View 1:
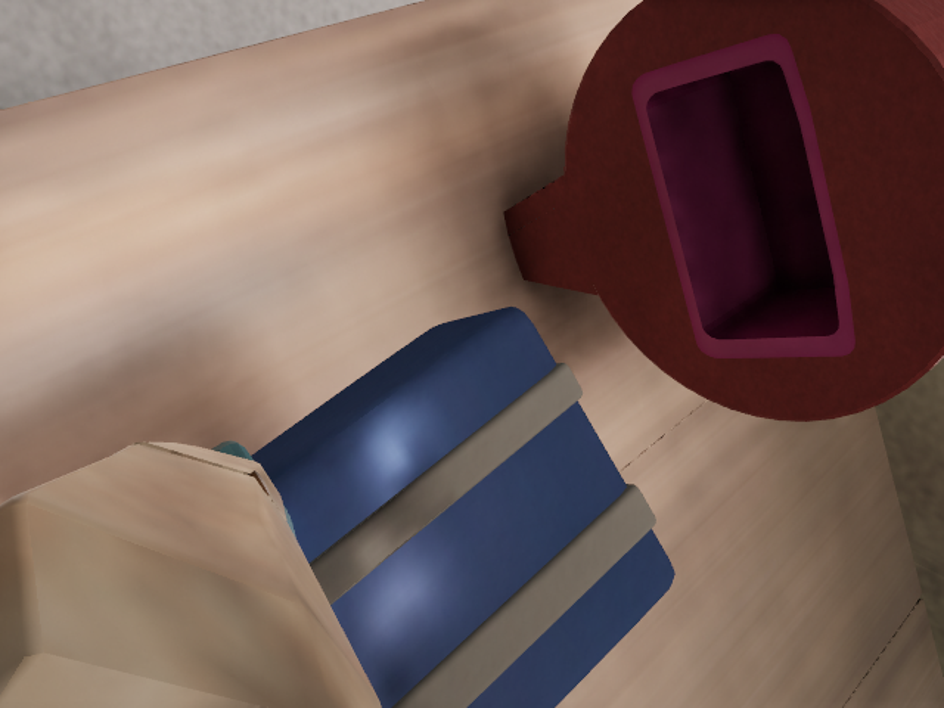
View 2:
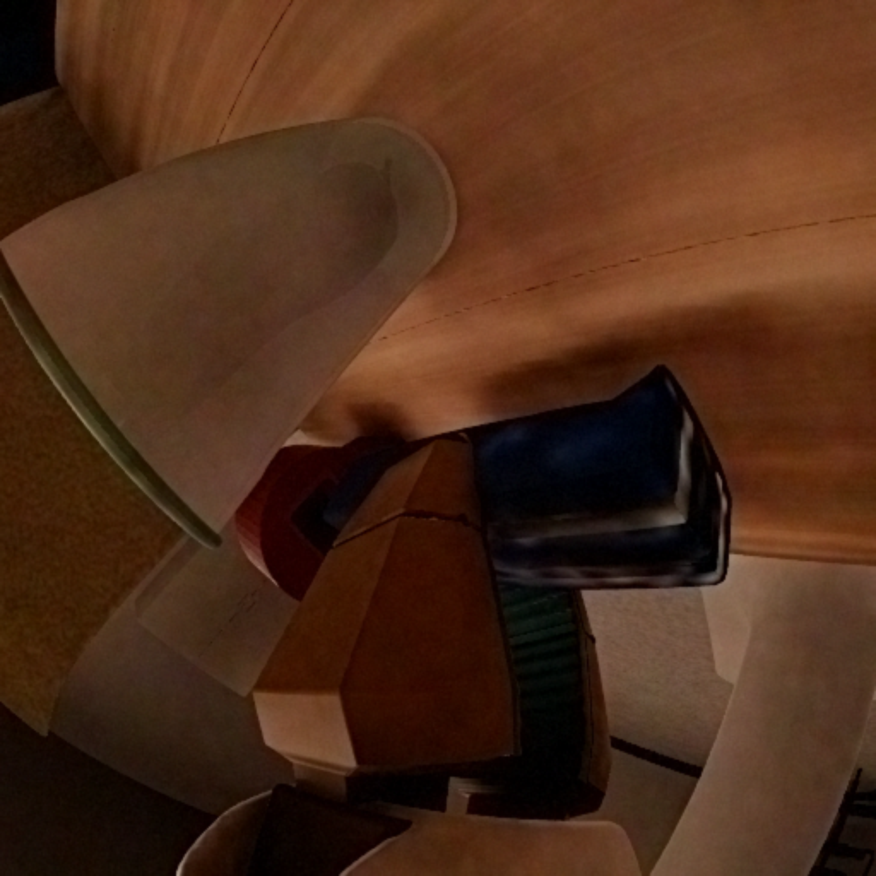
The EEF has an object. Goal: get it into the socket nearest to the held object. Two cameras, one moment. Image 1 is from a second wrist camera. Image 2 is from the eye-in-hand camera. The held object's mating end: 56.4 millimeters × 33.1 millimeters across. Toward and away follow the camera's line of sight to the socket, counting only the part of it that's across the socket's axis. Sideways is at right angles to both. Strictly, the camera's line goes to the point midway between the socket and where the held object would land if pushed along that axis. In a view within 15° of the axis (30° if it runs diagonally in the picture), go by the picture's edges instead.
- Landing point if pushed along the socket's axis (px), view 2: (317, 502)
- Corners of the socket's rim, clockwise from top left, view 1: (642, 95), (784, 55), (846, 335), (705, 340)
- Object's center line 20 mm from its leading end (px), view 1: (478, 510)
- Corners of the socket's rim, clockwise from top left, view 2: (328, 475), (383, 539), (349, 580), (287, 518)
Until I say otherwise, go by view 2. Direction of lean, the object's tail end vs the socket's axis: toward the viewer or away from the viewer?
Toward
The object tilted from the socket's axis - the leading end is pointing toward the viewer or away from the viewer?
Away
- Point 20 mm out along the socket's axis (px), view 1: (689, 239)
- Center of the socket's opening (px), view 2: (338, 530)
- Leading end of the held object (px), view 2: (382, 524)
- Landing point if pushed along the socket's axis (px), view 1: (757, 309)
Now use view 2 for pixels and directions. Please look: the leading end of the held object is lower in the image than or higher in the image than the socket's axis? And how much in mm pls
10.7 mm higher
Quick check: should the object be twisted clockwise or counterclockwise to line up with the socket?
clockwise
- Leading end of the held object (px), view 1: (559, 442)
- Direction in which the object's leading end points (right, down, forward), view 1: [0.72, -0.53, 0.45]
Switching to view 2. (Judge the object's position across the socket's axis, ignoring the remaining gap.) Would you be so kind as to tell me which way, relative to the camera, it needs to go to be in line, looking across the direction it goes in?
Away from the camera
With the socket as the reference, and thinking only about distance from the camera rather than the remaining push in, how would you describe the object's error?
Closer to the camera than the target
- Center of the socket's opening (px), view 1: (741, 211)
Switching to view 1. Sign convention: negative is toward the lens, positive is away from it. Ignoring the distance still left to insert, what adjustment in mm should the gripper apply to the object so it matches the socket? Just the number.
-9.9
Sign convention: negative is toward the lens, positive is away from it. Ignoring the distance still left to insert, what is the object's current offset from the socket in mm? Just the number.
9.9
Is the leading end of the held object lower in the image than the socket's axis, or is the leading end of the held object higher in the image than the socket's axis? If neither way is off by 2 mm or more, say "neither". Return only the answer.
Lower
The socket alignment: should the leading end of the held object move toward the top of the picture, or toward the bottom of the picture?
Up
